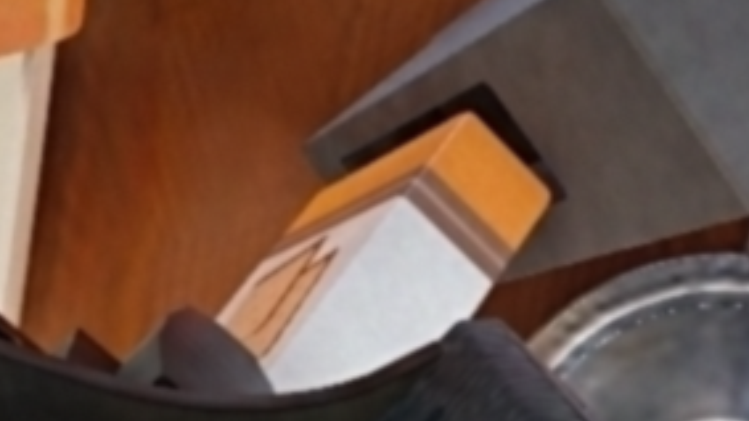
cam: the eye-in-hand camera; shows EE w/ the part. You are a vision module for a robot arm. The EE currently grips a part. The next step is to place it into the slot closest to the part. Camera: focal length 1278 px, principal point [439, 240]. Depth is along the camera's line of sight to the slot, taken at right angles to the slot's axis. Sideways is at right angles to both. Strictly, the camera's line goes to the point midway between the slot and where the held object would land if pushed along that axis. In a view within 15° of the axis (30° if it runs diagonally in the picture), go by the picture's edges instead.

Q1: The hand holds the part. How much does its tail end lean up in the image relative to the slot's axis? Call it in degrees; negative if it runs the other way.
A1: -10

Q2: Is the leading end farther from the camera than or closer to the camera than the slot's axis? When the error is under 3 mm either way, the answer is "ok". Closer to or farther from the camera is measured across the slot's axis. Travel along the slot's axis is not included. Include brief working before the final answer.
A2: Leading end at [429, 190], slot at [443, 177]
Gap along the axis ≈ 6.5 mm
Pushed straight in, it lands at [456, 165]
Its miss has a component of 18.0 px closer to the camera
Scale that way ≈ 3.24 px/mm
Offset = 18.0 / 3.24 = 5.6 mm
Answer: closer

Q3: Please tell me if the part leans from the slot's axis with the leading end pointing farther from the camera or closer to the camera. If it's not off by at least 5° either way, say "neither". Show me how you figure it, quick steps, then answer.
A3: If it were straight, the part would be seen about 61° from end-on
It's seen about 60° from end-on
Its tail end leans 61 - 60 = 1° closer to the camera, so its leading end points farther from the camera
Answer: neither
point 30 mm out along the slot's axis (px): [309, 293]
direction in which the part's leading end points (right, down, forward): [0.52, -0.71, 0.48]
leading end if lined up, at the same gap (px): [415, 201]
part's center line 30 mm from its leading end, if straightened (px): [288, 311]
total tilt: 10°
